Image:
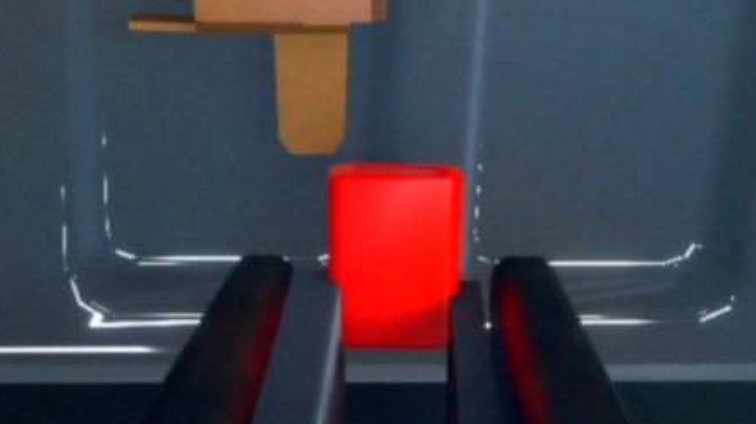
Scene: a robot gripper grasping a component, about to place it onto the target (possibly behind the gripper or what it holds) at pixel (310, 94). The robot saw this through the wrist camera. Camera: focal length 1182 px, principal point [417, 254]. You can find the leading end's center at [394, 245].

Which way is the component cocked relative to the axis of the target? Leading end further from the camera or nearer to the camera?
further

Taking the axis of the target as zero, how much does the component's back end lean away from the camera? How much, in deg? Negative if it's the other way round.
-4.6

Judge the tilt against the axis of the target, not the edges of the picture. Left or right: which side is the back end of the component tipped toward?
Left

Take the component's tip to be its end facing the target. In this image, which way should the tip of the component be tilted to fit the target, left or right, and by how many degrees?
Left, 6.9 degrees

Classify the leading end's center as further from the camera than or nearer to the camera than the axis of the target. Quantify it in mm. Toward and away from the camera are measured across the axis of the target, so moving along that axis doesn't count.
further, 10 mm

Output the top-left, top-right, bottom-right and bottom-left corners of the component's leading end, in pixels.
[331, 158], [460, 161], [454, 328], [331, 326]

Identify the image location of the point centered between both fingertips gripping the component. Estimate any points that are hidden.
[393, 417]

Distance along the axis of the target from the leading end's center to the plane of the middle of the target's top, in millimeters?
Can't tell exactly from nearly end-on: roughly 1 to 12 mm. A side view would help.

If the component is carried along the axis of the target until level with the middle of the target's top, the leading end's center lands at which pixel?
[387, 225]
